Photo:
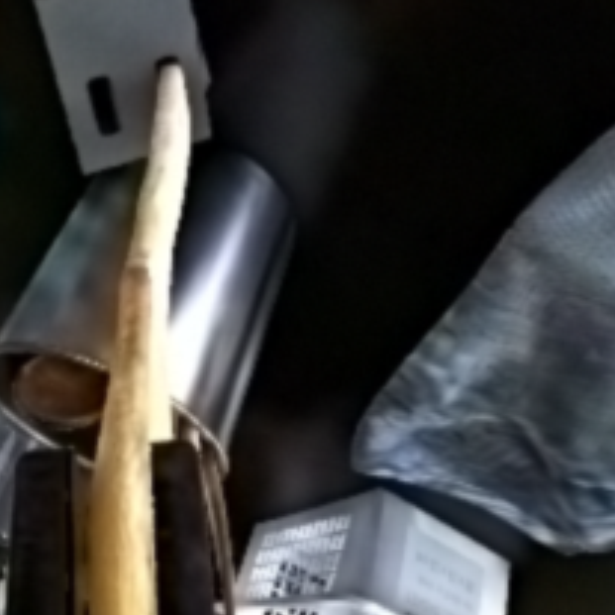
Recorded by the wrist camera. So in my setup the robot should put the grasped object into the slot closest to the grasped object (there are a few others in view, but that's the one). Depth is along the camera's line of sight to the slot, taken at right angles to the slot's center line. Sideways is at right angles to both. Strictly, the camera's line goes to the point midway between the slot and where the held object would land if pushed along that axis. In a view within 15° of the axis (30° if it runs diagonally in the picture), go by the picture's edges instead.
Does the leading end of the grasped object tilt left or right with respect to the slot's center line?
right
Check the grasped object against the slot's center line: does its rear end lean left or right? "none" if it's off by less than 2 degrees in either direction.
left
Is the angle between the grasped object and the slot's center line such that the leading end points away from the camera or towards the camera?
away
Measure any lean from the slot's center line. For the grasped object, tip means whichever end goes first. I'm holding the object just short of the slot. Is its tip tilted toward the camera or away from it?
Away from the camera.
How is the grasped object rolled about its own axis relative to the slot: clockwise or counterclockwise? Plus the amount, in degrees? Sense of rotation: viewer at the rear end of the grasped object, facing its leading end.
0 degrees
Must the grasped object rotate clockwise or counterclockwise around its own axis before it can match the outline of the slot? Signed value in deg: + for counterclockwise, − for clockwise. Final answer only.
0
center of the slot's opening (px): (171, 86)
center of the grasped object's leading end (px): (175, 94)
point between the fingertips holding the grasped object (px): (114, 488)
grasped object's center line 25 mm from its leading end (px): (173, 109)
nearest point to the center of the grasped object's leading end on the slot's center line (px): (176, 93)
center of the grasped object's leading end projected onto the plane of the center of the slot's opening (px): (170, 87)
